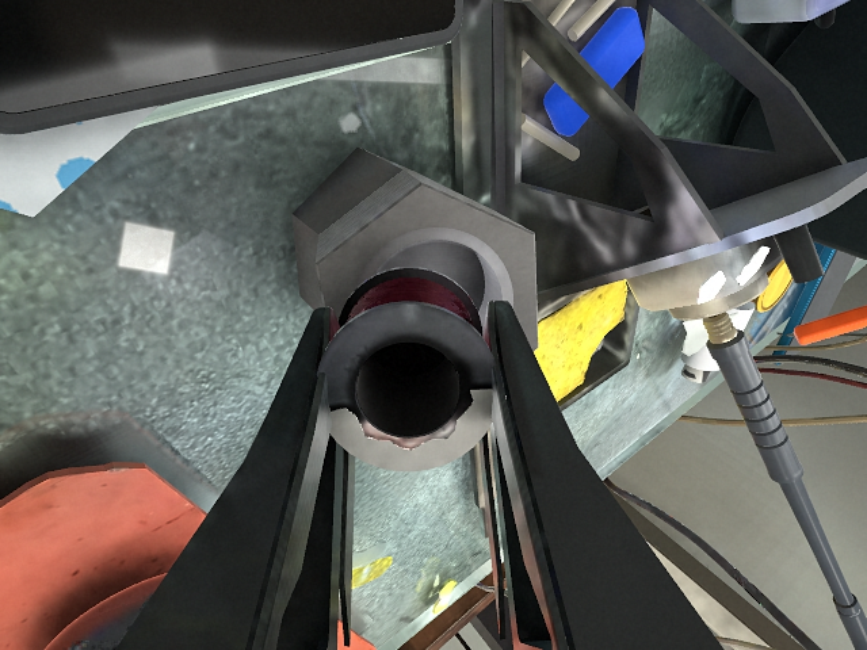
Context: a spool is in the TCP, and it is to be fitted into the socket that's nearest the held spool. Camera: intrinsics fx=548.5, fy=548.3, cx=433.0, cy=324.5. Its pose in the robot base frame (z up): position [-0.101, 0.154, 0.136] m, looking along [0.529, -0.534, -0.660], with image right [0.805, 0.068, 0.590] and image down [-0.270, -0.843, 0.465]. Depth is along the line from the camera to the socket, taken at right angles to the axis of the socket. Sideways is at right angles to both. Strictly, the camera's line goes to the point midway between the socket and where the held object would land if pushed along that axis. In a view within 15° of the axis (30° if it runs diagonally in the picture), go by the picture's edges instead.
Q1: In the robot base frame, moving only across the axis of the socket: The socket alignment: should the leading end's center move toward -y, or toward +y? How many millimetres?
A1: 2.8 mm +y
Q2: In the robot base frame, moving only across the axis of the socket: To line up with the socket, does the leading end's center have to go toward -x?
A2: no
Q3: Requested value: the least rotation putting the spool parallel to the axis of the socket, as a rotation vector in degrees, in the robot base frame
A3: [2, 8, -1]
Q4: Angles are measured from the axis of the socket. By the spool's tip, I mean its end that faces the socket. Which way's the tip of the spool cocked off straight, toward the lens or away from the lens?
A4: Away
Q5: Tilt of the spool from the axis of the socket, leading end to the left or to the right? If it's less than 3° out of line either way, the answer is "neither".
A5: right
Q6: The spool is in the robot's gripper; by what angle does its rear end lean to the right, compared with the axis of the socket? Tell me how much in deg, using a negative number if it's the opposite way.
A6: -7
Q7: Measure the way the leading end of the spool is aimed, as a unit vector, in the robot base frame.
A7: [0.56, -0.23, -0.79]
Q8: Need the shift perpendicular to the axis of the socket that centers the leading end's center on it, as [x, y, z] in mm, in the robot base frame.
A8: [6.3, 2.8, 2.5]
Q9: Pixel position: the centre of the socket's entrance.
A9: (434, 309)
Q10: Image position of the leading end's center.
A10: (410, 337)
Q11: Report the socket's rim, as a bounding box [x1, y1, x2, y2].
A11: [364, 239, 502, 372]
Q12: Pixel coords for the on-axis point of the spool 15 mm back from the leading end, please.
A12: (409, 365)
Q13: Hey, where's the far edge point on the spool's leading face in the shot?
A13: (436, 397)
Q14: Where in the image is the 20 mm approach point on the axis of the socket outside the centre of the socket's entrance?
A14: (452, 342)
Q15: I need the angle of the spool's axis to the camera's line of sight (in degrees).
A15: 20
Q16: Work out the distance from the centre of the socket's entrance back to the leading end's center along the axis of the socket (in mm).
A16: 9.4
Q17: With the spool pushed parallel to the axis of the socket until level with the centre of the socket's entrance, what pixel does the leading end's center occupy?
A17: (404, 322)
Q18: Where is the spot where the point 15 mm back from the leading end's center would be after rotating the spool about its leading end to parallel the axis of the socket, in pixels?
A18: (420, 366)
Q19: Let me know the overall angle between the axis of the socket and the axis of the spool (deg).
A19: 8
